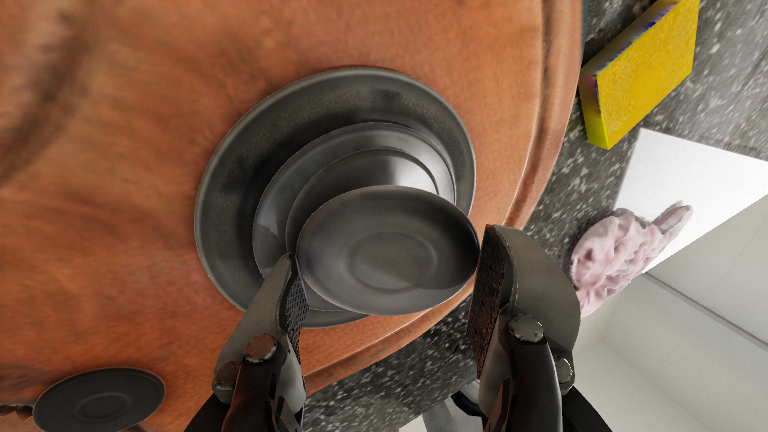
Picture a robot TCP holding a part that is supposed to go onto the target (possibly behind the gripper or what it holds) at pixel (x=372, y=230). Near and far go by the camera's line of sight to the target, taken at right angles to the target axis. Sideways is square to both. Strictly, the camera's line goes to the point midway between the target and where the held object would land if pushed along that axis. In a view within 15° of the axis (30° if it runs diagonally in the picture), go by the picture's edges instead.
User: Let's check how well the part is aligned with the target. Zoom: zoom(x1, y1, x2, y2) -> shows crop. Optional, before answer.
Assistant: zoom(230, 110, 510, 390)
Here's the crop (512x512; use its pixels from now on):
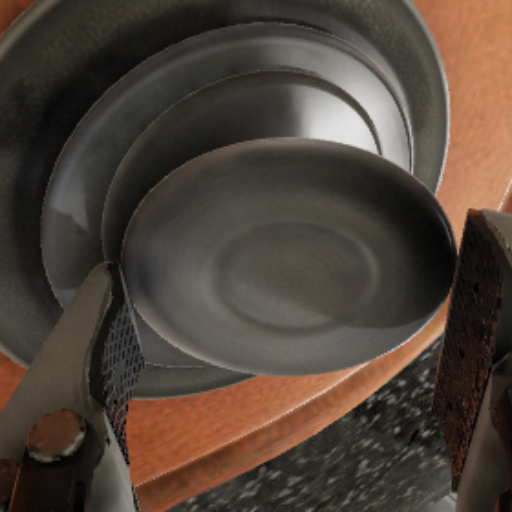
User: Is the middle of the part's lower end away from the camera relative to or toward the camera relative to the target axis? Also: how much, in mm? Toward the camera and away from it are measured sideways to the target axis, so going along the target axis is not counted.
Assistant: Away, 3.8 mm
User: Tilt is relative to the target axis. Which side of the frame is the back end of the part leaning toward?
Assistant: Left
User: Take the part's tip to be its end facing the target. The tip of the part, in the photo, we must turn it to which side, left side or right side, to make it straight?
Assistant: left
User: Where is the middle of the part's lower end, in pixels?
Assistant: (289, 273)
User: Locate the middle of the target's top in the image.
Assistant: (260, 220)
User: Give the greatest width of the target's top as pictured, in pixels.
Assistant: 305 px
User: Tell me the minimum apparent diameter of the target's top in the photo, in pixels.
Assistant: 231 px
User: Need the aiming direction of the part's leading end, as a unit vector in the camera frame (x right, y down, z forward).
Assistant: [0.00, -0.63, 0.78]
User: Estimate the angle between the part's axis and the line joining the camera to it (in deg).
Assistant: 46.8°
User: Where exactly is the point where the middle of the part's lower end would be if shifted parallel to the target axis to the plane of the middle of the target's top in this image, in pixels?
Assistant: (261, 234)
